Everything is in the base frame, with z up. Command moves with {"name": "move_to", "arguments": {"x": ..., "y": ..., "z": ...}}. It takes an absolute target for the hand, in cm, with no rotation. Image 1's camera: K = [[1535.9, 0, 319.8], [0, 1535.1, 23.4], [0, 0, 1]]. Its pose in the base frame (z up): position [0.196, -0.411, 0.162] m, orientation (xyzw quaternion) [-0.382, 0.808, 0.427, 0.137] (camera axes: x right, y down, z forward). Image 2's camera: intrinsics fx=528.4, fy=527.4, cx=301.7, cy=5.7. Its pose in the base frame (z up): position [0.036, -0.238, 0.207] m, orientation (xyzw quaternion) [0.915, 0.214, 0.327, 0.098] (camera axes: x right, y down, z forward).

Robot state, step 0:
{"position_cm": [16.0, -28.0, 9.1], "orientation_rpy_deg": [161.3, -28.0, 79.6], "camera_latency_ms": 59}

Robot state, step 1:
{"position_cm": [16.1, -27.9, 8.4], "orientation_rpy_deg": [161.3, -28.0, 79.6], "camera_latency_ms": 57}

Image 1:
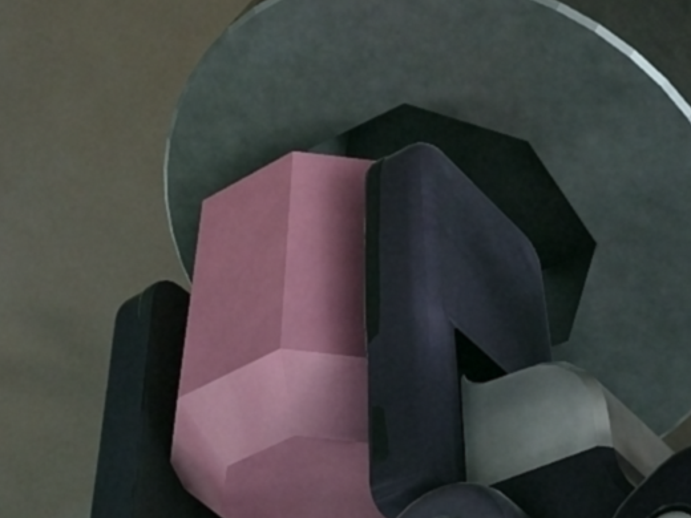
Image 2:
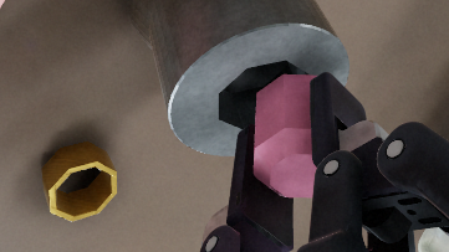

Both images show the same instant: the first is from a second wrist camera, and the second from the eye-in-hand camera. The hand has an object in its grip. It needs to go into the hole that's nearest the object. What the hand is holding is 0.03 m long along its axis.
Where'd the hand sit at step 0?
[16.0, -28.0, 9.1]

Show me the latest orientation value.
[161.3, -28.0, 79.6]

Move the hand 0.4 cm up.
{"name": "move_to", "arguments": {"x": 16.1, "y": -27.9, "z": 8.8}}

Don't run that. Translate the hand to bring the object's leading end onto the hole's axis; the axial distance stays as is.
{"name": "move_to", "arguments": {"x": 15.3, "y": -28.4, "z": 8.2}}
